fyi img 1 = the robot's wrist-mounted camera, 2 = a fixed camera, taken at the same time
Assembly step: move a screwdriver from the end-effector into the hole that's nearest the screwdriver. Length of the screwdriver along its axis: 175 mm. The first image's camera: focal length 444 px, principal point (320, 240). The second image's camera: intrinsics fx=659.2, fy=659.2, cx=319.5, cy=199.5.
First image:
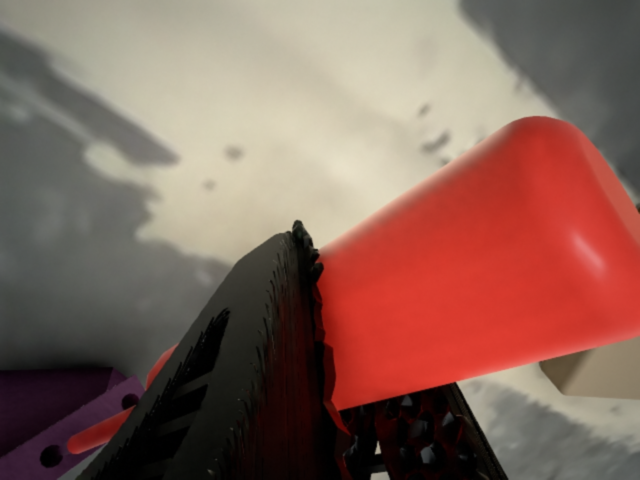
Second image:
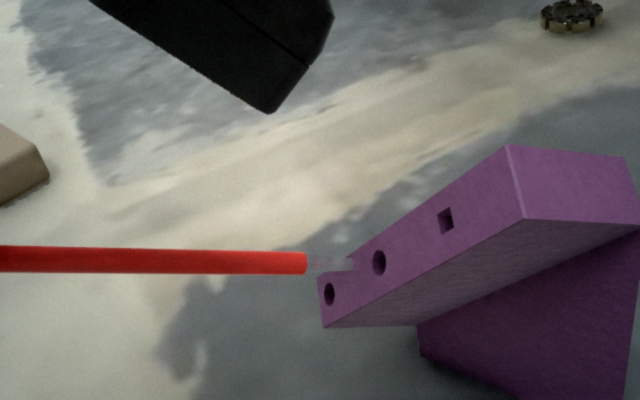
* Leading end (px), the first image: (63, 450)
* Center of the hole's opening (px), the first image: (51, 456)
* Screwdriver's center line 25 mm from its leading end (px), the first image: (88, 438)
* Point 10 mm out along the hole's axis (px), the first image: (60, 452)
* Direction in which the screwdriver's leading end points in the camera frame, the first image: [-0.67, 0.43, 0.61]
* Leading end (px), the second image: (351, 264)
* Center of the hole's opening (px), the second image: (379, 262)
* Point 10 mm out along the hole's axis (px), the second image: (346, 262)
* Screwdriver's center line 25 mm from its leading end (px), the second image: (263, 262)
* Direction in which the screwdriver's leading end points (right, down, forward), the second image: [0.91, 0.05, 0.42]
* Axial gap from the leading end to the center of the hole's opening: 7.6 mm
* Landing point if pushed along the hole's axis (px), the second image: (375, 264)
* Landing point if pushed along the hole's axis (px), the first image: (57, 452)

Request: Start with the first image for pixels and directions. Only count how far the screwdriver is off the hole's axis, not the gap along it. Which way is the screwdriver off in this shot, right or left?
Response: It's off to the right.

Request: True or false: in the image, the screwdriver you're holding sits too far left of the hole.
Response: False

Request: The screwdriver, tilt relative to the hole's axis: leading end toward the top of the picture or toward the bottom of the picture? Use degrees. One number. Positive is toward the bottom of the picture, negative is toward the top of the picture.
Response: 0

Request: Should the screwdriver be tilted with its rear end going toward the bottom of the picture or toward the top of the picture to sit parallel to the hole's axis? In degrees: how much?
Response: 0°

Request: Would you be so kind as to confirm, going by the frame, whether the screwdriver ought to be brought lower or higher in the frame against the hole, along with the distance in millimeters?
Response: Lower, 1.2 mm

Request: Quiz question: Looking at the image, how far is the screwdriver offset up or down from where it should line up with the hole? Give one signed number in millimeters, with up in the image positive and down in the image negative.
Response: +1.2 mm

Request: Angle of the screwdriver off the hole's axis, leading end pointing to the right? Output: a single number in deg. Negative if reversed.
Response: -1
